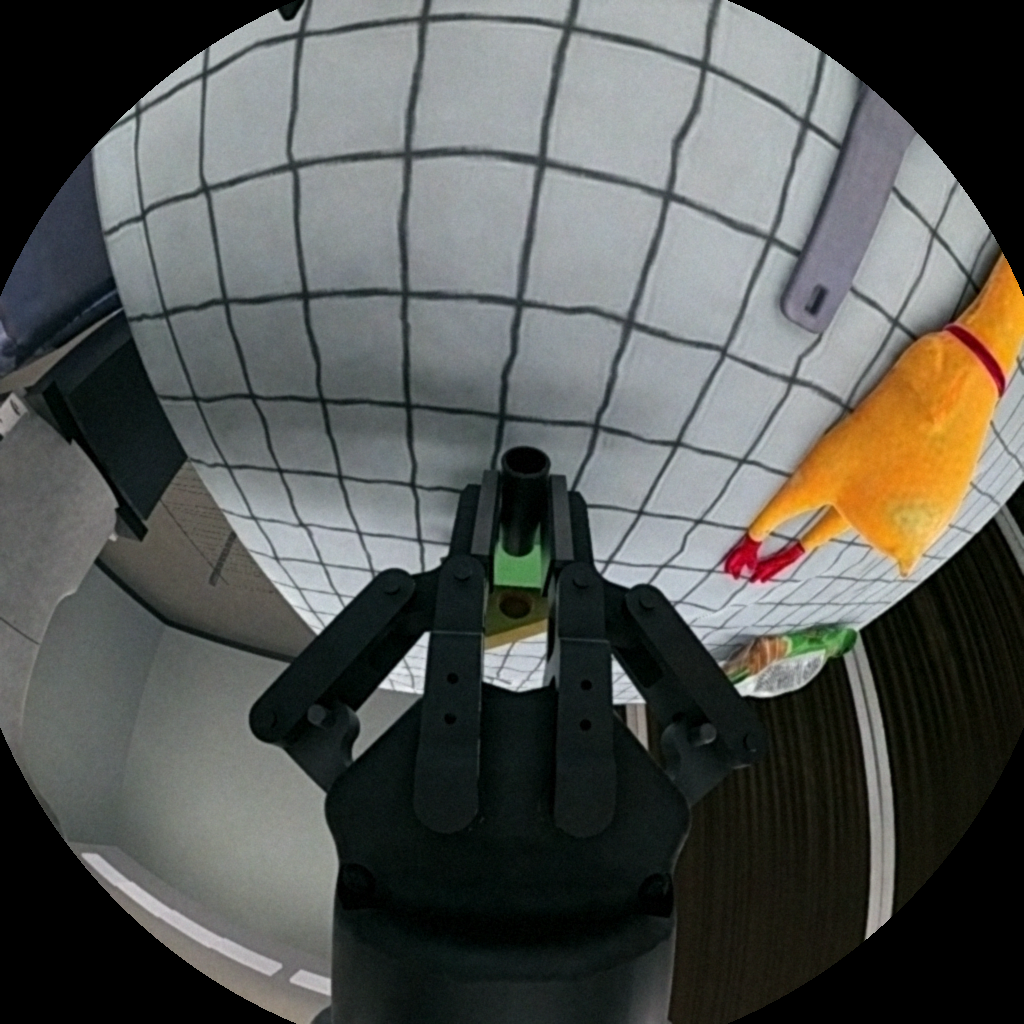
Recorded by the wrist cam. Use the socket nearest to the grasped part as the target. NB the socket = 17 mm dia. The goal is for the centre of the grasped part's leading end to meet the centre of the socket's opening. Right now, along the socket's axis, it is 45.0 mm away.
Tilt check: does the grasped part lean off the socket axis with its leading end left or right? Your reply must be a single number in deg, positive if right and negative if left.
1
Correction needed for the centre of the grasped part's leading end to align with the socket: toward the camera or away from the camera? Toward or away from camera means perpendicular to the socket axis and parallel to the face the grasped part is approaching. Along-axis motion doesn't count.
toward
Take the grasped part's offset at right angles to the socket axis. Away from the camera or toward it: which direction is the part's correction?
Toward the camera.
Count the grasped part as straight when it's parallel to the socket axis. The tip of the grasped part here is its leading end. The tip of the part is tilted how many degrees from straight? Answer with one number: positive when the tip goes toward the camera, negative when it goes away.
+2°
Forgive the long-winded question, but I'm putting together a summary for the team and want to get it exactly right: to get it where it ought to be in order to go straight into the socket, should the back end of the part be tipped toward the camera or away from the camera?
Toward
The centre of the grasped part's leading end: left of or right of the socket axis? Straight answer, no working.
left
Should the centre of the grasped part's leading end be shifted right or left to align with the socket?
right
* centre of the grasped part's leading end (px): (517, 543)
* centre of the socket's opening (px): (515, 603)
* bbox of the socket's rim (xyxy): [498, 587, 532, 618]
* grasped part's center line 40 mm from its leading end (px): (525, 468)
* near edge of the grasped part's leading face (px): (515, 557)
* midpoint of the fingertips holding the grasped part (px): (522, 504)
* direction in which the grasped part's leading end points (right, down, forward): [-0.05, 0.67, 0.74]
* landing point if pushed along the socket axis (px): (511, 595)
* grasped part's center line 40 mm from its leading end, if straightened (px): (526, 471)
